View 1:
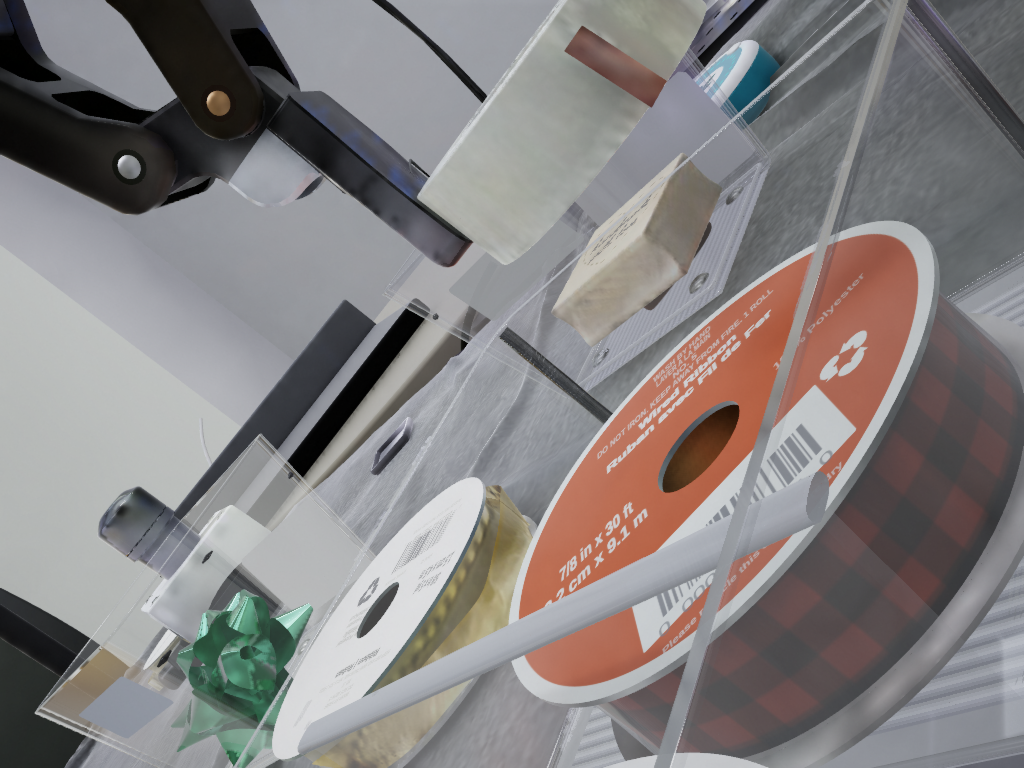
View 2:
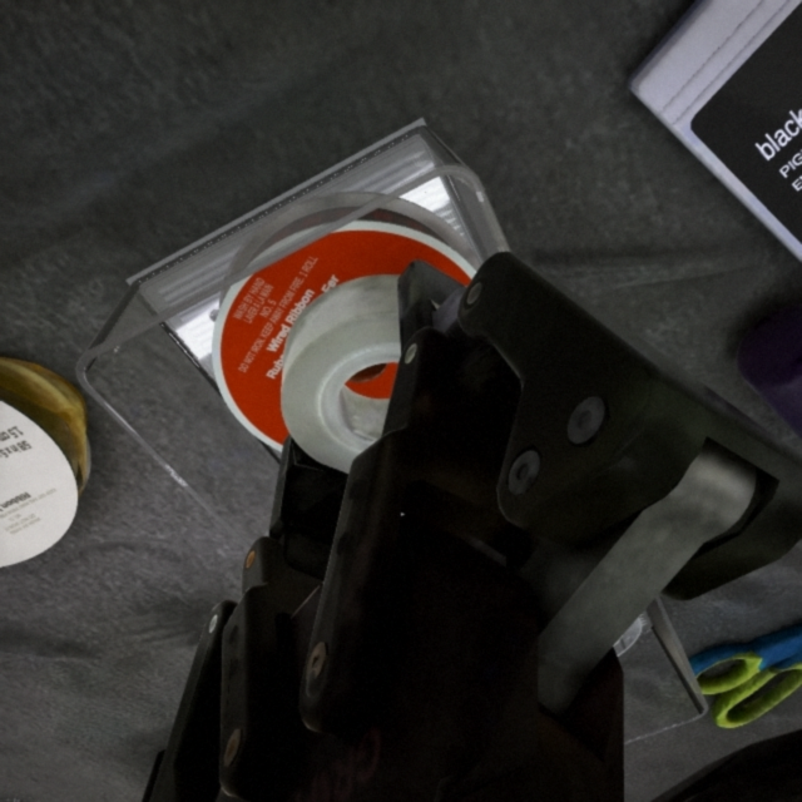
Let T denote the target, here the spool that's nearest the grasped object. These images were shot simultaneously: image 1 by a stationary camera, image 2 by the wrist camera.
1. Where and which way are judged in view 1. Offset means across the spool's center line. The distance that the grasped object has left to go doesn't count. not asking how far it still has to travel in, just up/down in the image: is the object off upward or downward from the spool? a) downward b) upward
b

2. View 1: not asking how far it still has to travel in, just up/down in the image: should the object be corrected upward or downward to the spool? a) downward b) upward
a

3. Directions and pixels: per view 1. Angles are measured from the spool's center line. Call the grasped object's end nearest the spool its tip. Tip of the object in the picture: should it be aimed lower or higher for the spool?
lower

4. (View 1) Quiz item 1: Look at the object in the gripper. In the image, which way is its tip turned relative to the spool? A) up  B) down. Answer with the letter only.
A

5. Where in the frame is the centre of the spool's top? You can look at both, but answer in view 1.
(696, 445)

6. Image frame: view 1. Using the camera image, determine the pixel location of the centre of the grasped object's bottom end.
(602, 136)

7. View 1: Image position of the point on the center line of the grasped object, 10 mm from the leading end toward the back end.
(555, 97)

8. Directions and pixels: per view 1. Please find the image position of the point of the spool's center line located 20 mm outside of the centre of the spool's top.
(609, 372)

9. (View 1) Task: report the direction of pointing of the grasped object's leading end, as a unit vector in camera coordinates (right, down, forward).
[0.79, 0.58, 0.19]

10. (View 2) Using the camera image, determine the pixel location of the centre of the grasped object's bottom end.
(390, 362)

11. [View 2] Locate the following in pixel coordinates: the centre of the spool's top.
(360, 359)

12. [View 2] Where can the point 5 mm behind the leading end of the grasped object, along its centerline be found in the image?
(392, 373)

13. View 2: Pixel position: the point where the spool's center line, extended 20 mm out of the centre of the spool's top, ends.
(364, 393)

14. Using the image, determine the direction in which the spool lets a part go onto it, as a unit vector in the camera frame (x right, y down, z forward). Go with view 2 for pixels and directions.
[-0.12, -0.60, 0.79]

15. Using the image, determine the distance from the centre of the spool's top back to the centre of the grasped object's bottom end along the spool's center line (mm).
45.7

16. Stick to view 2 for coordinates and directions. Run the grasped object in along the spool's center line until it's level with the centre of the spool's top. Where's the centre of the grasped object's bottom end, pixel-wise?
(375, 283)

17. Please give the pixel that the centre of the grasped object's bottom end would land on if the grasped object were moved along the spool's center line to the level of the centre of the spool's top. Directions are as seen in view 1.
(799, 311)
